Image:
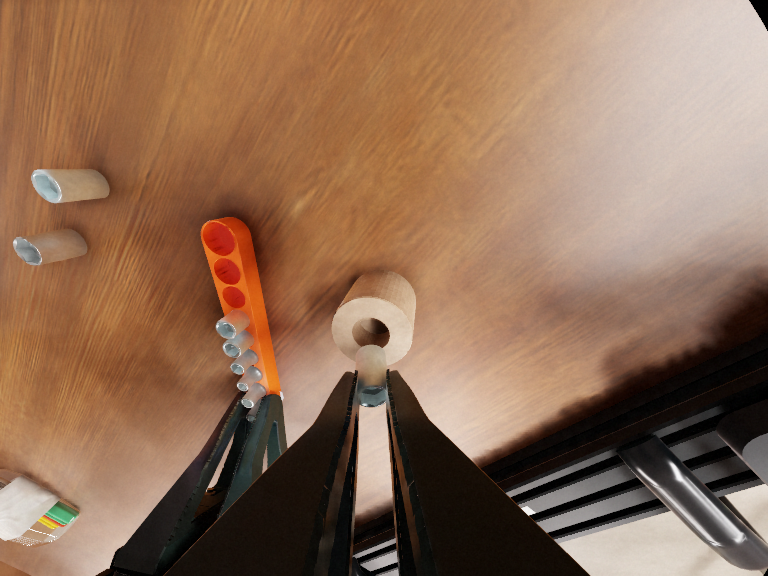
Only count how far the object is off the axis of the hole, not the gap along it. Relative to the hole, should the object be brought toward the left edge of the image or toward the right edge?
It should be brought toward the left edge.
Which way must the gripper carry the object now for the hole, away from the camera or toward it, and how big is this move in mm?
Toward the camera, 7.5 mm.
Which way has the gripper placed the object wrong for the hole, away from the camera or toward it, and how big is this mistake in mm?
Away from the camera, 7.5 mm.
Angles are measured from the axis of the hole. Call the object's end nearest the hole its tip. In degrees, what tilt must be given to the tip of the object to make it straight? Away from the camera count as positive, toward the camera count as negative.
+3°
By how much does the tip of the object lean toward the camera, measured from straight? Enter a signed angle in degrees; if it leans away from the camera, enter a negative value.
3°
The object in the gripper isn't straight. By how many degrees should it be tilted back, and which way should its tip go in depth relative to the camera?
3°, tip away from the camera
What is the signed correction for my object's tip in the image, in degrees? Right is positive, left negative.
14°
